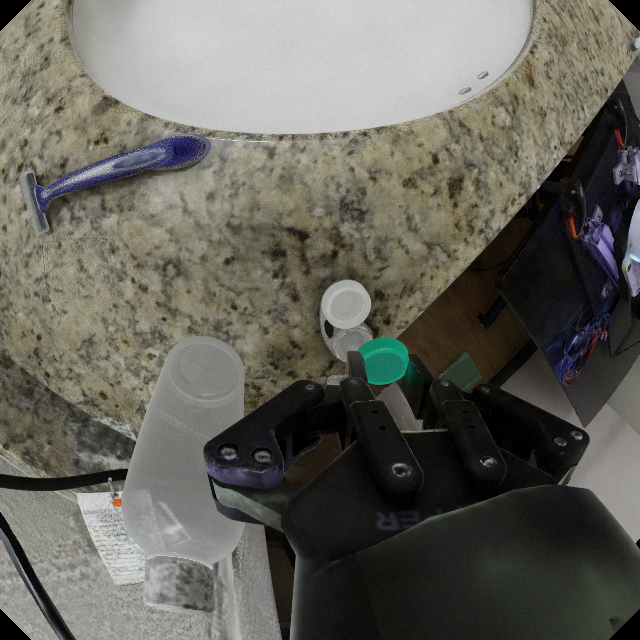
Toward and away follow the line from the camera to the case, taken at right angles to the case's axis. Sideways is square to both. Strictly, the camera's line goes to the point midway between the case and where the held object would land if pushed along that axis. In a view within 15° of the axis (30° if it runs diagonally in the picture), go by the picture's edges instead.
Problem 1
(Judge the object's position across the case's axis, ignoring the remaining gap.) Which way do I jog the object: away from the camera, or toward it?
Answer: away
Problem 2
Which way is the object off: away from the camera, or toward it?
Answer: toward
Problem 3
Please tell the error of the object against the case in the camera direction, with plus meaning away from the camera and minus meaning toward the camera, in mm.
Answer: -9.6 mm
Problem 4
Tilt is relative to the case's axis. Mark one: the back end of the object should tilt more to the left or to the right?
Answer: right
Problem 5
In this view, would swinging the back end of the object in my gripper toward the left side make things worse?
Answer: Yes
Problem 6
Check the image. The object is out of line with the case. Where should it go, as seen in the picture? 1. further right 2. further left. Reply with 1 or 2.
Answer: 2
